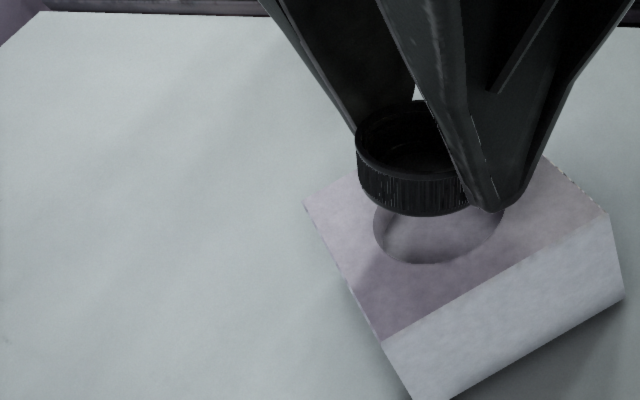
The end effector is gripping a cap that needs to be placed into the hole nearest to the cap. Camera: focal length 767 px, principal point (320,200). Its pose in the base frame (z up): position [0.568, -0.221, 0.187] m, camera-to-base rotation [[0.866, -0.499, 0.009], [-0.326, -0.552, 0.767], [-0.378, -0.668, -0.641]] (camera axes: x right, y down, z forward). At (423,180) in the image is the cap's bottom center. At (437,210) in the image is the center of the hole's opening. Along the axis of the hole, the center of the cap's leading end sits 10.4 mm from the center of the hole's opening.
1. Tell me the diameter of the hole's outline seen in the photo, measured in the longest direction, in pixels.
138 px
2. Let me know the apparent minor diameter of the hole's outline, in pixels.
96 px
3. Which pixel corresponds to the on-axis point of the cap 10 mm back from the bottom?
(423,143)
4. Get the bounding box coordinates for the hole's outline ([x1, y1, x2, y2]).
[372, 161, 505, 264]
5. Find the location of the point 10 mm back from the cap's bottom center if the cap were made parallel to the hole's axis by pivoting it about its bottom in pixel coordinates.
(410,149)
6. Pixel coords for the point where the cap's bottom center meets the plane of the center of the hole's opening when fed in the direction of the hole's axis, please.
(436,210)
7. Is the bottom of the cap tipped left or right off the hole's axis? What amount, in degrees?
Left, 18 degrees
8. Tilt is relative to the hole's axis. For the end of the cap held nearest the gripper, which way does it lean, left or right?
right
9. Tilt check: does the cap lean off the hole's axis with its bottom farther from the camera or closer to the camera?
Closer
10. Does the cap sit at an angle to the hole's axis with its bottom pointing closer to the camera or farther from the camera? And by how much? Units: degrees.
Closer, 4 degrees
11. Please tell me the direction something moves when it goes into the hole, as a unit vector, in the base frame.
[0.00, 0.00, -1.00]
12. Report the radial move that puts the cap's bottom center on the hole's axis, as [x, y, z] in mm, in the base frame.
[0.2, 0.1, 0.0]
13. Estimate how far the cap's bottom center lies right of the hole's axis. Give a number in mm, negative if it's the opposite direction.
-0.2
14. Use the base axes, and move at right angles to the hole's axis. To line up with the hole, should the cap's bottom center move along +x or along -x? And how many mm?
+x, 0.2 mm
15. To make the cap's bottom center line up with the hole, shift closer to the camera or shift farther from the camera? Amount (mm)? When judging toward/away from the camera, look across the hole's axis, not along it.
Farther, 0.1 mm
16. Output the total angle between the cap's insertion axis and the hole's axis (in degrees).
19 degrees
